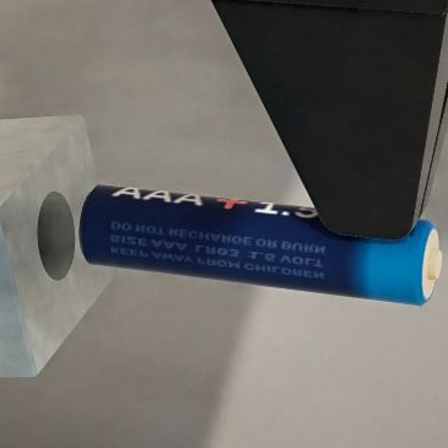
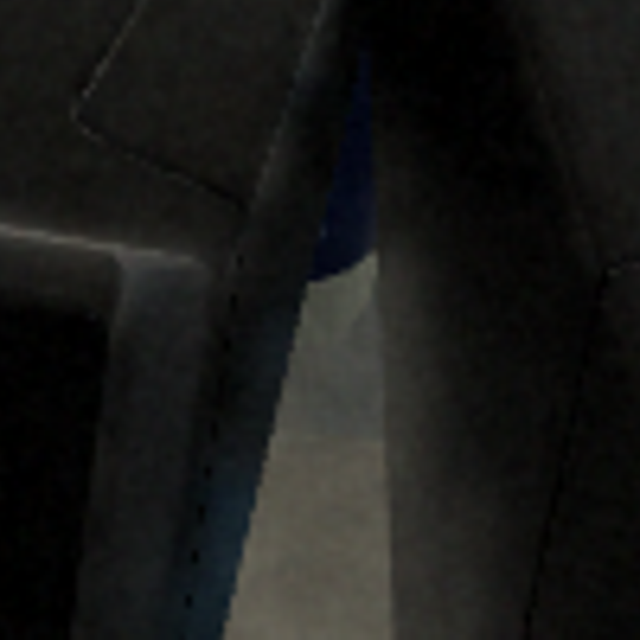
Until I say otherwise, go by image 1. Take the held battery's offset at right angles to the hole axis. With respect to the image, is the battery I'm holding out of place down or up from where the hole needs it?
up
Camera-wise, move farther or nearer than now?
Farther
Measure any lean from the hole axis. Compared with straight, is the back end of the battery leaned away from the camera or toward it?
Away from the camera
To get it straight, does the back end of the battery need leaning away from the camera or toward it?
Toward the camera
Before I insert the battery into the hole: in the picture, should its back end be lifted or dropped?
Lifted
